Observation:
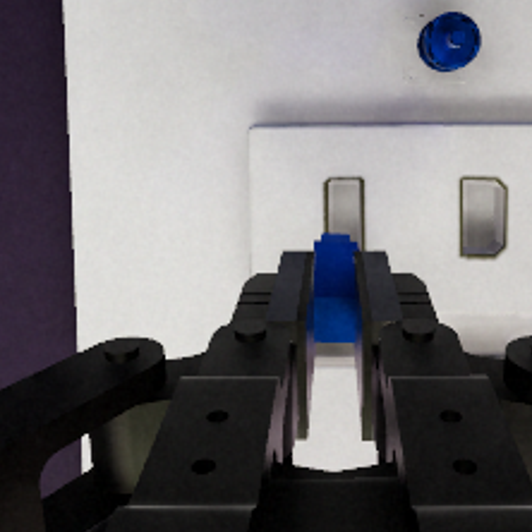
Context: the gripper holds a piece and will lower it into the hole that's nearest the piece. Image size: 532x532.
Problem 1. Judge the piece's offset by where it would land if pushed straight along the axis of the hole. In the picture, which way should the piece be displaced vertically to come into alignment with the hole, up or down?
Up
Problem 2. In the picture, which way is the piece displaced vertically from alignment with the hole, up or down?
Down
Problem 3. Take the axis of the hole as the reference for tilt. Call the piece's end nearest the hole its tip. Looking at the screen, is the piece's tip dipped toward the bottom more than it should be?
No
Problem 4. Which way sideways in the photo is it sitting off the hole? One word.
left
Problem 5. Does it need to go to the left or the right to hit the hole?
right
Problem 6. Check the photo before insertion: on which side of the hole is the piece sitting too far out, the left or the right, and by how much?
The left, 2.9 mm
